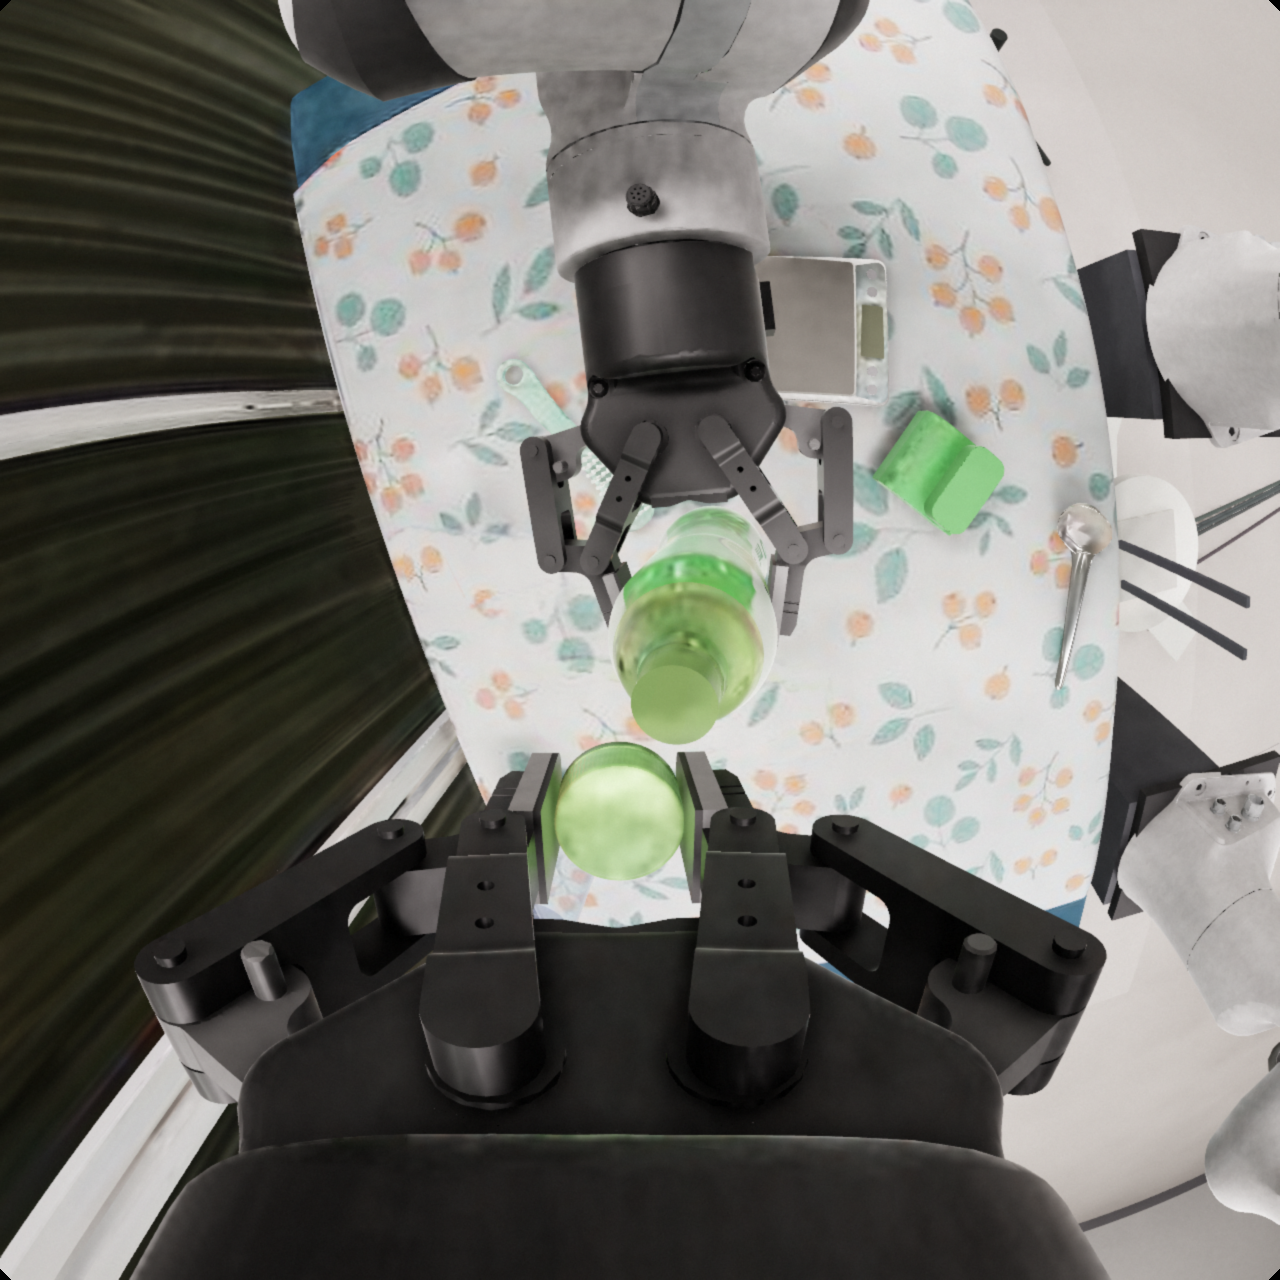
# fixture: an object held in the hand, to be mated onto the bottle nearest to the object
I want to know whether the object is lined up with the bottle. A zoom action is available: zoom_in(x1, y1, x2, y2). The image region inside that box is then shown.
zoom_in(480, 600, 810, 930)
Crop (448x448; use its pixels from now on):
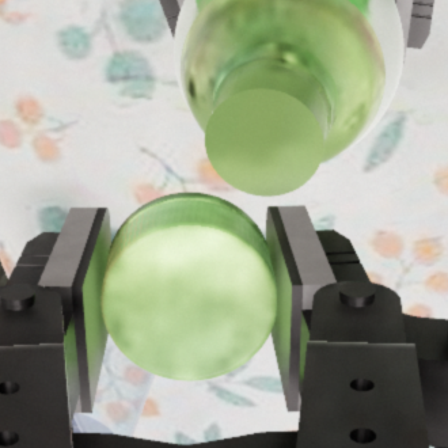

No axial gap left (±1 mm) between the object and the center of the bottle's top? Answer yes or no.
no
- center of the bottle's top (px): x=263, y=144

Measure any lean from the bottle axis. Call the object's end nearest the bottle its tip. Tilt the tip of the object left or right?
Right
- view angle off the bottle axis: 27°
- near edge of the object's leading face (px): x=210, y=194
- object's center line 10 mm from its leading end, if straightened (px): x=177, y=301
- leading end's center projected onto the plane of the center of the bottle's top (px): x=218, y=188

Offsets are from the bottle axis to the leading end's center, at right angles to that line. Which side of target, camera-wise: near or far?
Far.
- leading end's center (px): x=189, y=269
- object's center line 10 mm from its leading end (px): x=189, y=291
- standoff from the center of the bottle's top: 32 mm

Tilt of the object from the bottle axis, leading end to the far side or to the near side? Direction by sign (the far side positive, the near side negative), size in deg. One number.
+15
